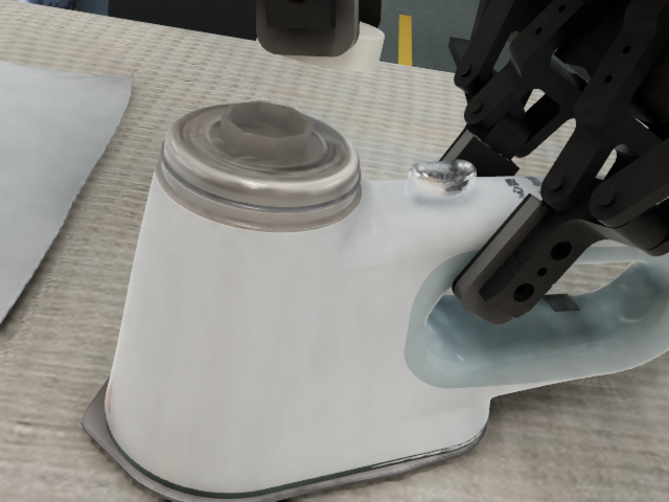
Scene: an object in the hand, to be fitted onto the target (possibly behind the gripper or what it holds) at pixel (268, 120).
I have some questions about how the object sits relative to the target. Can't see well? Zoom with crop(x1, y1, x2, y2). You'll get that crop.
crop(190, 0, 460, 270)
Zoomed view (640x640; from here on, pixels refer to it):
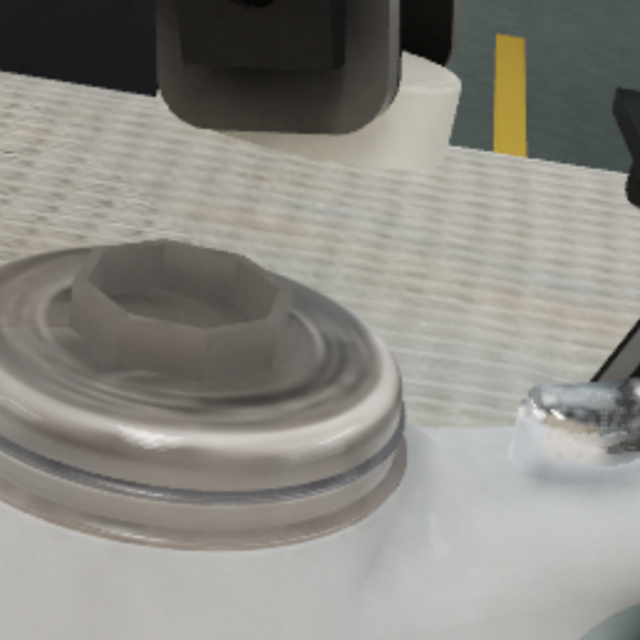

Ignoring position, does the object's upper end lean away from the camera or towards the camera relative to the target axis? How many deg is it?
away, 9°

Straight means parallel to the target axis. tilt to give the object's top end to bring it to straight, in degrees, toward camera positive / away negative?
+9°

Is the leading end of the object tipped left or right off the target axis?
left

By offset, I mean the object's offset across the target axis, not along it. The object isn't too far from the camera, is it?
No, it isn't.

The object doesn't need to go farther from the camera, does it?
Yes, it does.
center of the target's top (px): [184, 284]
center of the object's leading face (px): [301, 127]
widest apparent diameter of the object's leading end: 294 px
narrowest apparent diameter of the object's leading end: 52 px
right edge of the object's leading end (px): [444, 158]
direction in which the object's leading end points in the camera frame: [-0.21, 0.90, 0.37]
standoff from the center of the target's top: 23 mm
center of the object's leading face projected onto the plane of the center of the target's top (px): [269, 324]
